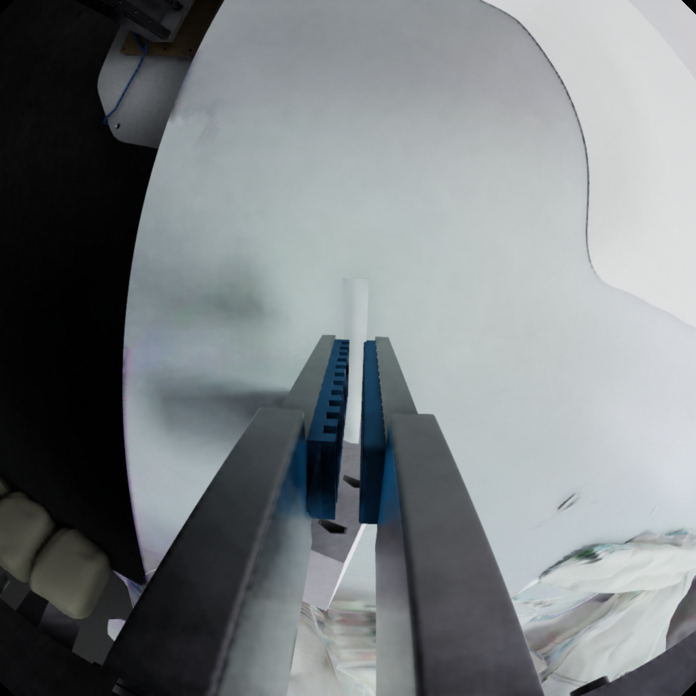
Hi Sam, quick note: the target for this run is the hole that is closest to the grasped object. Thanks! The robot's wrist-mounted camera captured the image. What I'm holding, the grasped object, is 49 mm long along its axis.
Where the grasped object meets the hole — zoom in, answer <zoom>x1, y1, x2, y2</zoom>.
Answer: <zoom>260, 350, 440, 530</zoom>
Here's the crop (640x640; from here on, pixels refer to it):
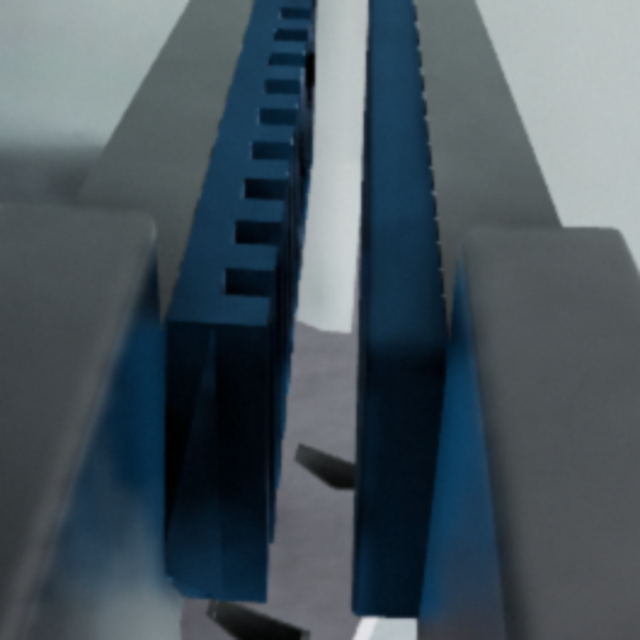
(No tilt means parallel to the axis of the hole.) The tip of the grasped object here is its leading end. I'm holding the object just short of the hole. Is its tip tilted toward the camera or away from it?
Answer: Toward the camera.
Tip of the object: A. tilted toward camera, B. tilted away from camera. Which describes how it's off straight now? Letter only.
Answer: A
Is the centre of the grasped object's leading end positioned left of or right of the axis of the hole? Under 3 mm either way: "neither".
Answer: Left
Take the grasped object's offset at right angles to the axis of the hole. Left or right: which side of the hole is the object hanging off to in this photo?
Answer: left
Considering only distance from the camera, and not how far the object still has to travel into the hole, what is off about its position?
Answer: It is too far from the camera
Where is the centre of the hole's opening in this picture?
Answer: [336, 473]
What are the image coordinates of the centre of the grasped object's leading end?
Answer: [323, 325]
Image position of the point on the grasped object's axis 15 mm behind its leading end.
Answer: [326, 171]
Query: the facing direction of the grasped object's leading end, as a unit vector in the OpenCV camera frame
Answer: [-0.02, 0.94, 0.33]
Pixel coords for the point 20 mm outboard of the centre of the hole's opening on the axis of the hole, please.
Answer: [380, 313]
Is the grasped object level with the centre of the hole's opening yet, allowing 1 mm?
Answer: No
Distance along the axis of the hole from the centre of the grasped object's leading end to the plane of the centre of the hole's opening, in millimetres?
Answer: 16.0 mm
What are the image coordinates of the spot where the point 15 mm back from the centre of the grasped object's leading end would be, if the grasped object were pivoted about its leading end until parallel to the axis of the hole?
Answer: [356, 182]
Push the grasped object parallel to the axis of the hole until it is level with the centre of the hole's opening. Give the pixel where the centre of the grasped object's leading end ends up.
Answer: [293, 451]
